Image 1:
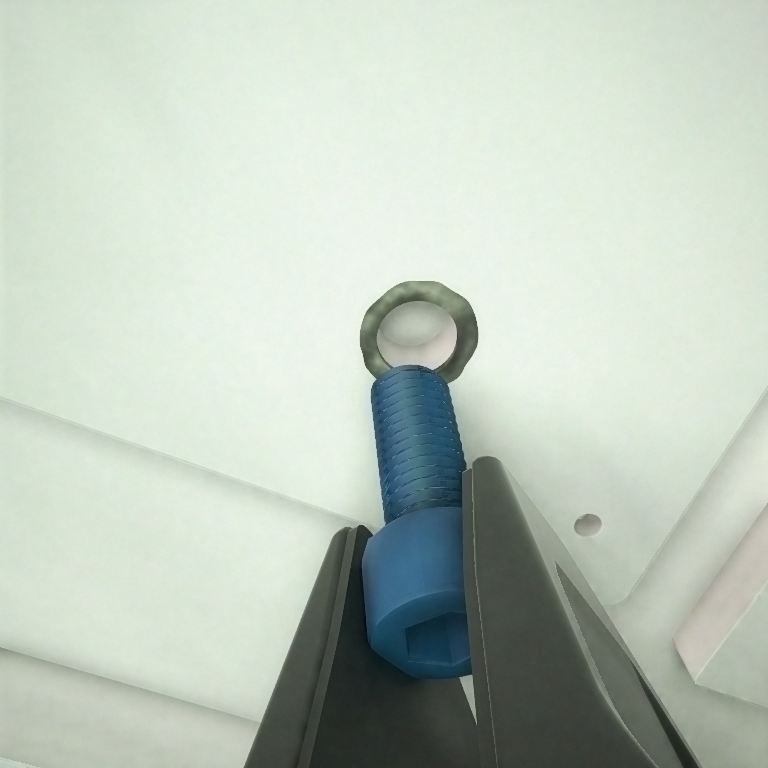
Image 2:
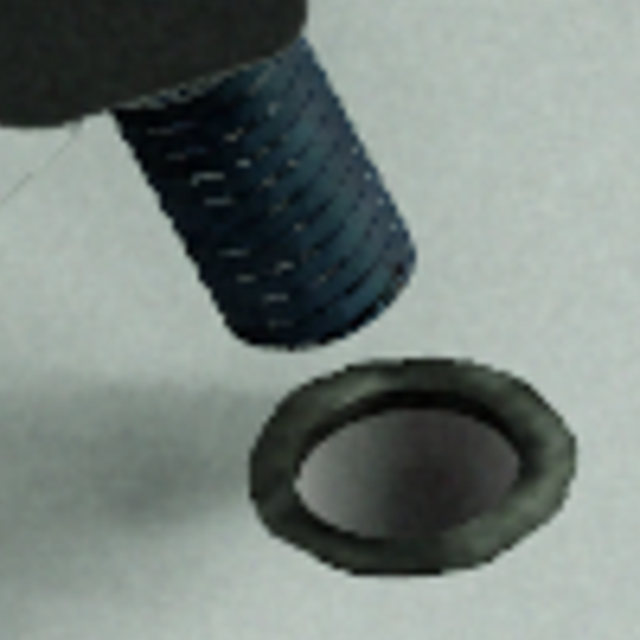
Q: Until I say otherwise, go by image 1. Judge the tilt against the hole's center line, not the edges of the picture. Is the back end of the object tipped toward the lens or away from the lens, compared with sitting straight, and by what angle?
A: Away from the lens, 18°

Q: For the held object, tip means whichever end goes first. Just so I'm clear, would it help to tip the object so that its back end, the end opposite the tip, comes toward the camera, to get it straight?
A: Yes

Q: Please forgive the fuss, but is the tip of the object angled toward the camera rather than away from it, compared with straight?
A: Yes

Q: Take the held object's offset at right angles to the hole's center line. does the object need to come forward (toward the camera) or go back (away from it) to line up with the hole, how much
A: forward, 2.7 mm

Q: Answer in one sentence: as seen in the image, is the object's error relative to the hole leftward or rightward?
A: Its error is leftward.
